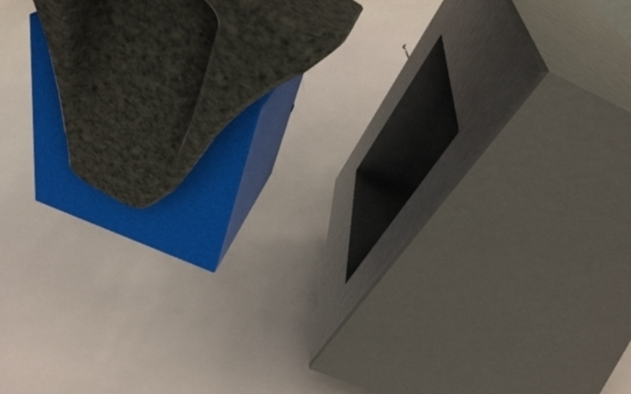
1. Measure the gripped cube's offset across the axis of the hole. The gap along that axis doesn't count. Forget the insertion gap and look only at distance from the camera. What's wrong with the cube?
Too far from the camera.
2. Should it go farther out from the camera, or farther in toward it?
Farther in toward the camera, 1.7 mm.
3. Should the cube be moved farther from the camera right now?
No
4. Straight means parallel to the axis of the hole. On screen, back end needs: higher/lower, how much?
Higher, 2°
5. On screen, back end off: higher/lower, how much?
Lower, 2°
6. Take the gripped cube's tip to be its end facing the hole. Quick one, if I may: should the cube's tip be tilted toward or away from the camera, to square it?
Away
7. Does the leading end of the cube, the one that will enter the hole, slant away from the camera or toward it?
toward
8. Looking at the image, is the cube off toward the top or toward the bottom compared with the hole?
It's off toward the bottom of the image.
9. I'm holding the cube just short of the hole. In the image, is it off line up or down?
down
